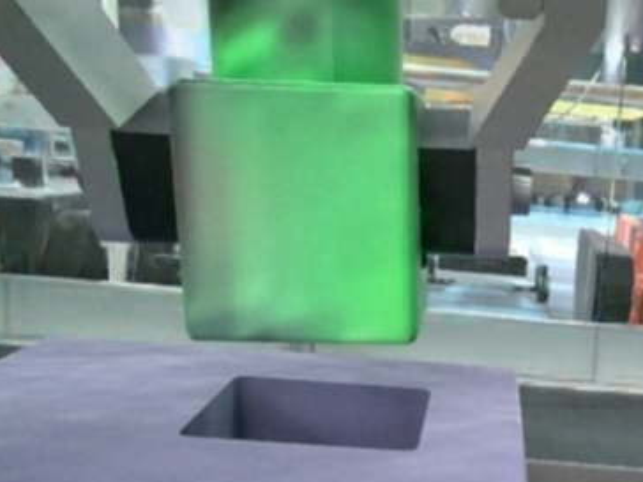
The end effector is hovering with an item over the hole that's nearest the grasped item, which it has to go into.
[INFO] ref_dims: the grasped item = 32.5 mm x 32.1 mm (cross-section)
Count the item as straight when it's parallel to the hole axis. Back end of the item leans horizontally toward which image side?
Left
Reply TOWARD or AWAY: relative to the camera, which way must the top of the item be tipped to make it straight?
TOWARD
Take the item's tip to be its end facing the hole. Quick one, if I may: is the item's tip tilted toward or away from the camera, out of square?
Toward
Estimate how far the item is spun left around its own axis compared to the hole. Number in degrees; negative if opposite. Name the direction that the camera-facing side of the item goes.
-0.7
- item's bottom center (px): (319, 324)
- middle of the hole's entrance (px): (318, 409)
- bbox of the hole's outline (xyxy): [173, 375, 432, 451]
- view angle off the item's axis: 79.5 deg
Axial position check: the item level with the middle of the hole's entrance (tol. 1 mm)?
no
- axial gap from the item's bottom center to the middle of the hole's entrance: 13 mm
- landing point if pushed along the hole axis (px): (318, 403)
